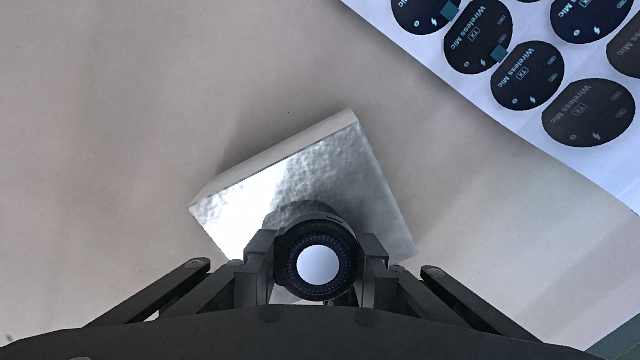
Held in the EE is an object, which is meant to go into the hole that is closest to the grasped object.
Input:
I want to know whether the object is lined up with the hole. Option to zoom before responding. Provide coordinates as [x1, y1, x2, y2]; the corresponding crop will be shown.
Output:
[230, 160, 410, 340]
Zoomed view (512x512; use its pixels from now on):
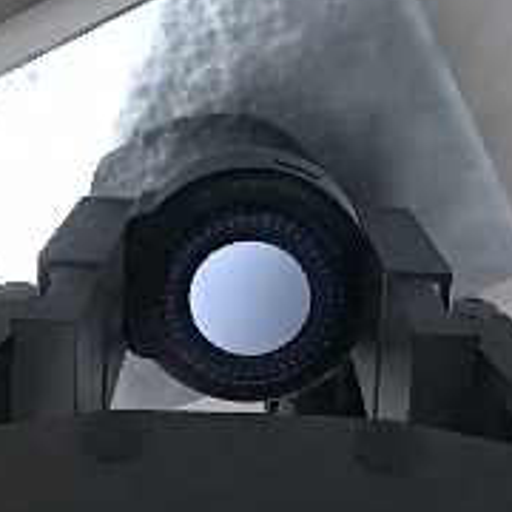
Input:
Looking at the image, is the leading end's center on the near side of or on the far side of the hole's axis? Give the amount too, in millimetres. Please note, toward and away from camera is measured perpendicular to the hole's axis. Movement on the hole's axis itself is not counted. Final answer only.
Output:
far side, 1.2 mm
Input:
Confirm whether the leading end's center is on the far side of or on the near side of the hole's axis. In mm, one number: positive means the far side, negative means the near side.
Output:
1.2
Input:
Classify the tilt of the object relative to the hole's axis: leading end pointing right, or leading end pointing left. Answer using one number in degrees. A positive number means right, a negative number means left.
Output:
0
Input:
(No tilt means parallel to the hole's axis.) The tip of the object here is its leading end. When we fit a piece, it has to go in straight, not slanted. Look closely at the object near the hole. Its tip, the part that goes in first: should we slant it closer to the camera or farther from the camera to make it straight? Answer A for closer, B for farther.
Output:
A
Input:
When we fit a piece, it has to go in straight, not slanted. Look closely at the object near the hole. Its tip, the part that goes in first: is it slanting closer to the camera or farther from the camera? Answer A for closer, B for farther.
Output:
B
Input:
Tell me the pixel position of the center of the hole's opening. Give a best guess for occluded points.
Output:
(210, 216)
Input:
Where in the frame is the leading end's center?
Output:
(242, 255)
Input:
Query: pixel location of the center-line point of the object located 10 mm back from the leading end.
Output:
(242, 290)
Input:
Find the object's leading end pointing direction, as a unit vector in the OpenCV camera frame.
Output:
[-0.01, -0.15, 0.99]
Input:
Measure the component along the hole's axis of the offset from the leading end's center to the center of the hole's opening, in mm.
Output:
6.4 mm
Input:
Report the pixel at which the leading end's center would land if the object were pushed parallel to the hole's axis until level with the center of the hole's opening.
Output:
(243, 225)
